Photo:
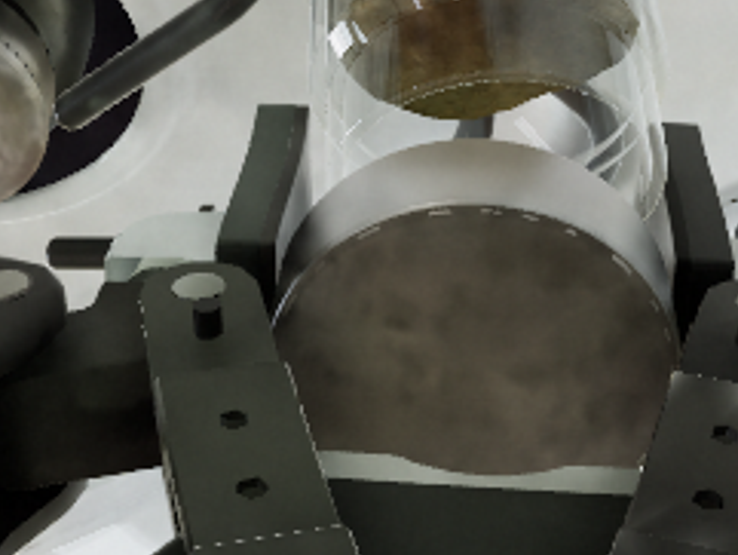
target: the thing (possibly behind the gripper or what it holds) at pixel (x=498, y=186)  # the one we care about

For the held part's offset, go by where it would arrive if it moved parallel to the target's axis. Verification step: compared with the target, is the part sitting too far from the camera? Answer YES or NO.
YES

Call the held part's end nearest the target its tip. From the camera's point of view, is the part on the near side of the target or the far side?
The far side.

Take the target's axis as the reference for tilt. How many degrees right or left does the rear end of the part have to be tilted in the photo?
2° right.

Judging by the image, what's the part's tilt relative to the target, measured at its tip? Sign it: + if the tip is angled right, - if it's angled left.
2°

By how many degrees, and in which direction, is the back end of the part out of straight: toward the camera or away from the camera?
23°, toward the camera

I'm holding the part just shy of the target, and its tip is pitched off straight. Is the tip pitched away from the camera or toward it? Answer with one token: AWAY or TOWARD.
AWAY

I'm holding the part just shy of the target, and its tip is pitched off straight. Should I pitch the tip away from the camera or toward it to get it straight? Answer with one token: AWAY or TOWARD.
TOWARD

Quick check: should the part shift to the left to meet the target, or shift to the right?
It should shift to the right.

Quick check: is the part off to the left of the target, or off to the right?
It's off to the left.

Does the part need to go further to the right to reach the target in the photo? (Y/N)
Y
